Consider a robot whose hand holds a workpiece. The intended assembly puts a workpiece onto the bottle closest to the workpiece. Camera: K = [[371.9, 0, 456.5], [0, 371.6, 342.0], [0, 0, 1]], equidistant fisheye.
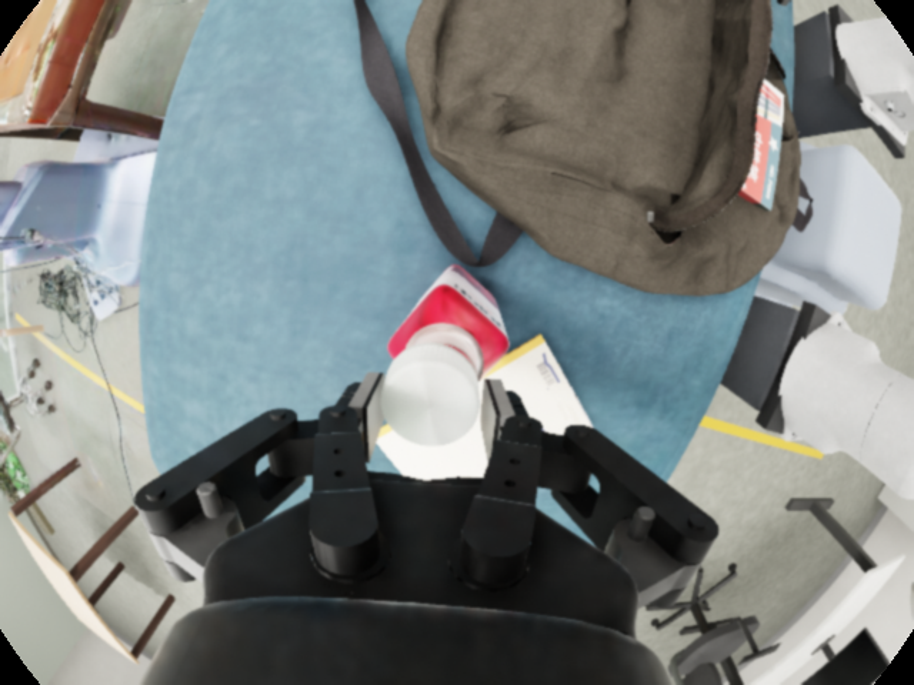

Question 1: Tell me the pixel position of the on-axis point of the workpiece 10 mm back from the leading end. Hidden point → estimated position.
(431, 396)
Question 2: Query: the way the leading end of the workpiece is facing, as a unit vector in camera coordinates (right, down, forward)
[-0.02, -0.36, 0.93]
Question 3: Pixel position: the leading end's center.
(432, 385)
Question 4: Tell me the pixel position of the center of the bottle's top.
(439, 378)
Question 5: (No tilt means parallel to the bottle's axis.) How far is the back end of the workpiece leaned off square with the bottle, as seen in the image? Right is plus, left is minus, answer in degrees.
4°
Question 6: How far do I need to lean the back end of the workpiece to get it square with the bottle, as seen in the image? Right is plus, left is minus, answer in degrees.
-4°
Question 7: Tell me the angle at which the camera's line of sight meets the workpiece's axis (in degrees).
28
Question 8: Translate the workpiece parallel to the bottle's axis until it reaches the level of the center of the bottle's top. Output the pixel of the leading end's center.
(433, 381)
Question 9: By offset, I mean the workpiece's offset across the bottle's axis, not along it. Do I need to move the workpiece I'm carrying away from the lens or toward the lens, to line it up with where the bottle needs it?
I need to move it toward the lens.
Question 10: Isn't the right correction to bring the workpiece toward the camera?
Yes
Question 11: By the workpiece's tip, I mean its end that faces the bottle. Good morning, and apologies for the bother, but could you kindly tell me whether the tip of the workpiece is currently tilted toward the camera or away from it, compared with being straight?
Toward
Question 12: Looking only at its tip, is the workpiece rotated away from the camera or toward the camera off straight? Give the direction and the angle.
Toward the camera, 4°
